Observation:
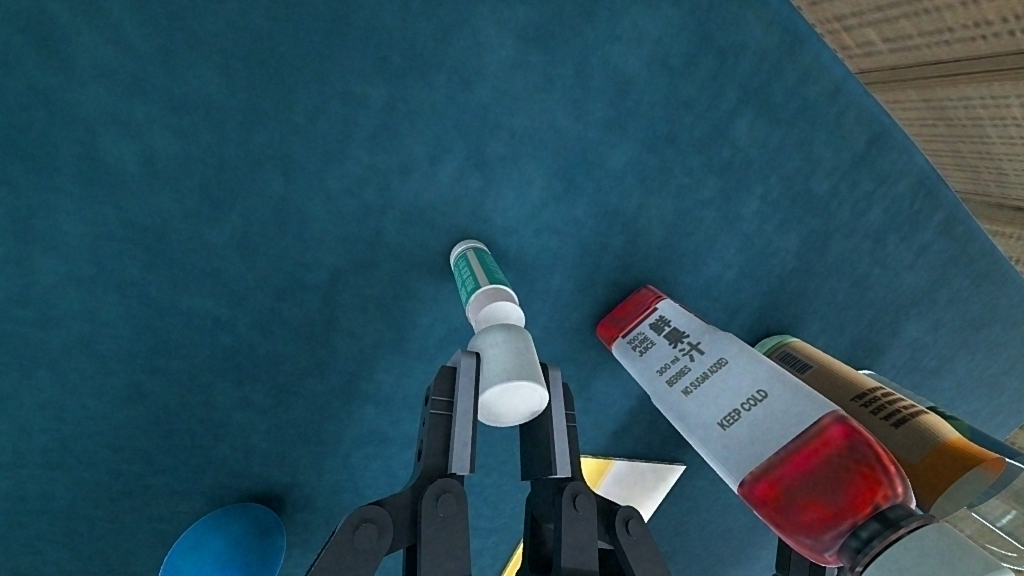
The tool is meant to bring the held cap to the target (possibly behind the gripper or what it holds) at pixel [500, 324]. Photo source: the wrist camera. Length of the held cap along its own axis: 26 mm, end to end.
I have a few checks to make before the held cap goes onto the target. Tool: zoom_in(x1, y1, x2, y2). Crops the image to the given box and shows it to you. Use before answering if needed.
zoom_in(430, 260, 590, 420)
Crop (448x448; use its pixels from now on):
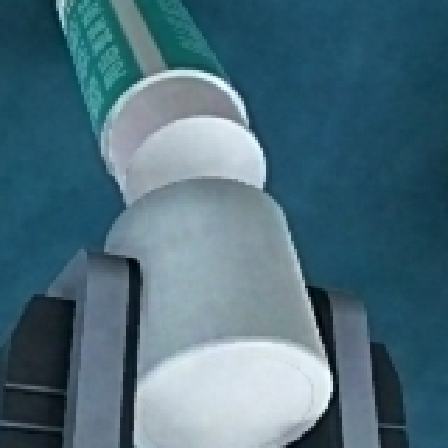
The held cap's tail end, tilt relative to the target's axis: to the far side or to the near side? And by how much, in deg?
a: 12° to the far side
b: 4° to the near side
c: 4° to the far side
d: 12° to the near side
a
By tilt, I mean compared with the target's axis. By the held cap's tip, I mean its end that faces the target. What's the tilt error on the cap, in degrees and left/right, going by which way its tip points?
9° right
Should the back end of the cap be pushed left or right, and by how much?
Right, 9°
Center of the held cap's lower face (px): (196, 243)
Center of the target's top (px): (196, 181)
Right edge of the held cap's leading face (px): (284, 215)
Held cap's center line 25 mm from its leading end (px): (227, 402)
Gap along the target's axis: 14 mm
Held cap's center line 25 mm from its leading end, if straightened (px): (246, 364)
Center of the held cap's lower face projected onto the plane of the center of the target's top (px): (175, 190)
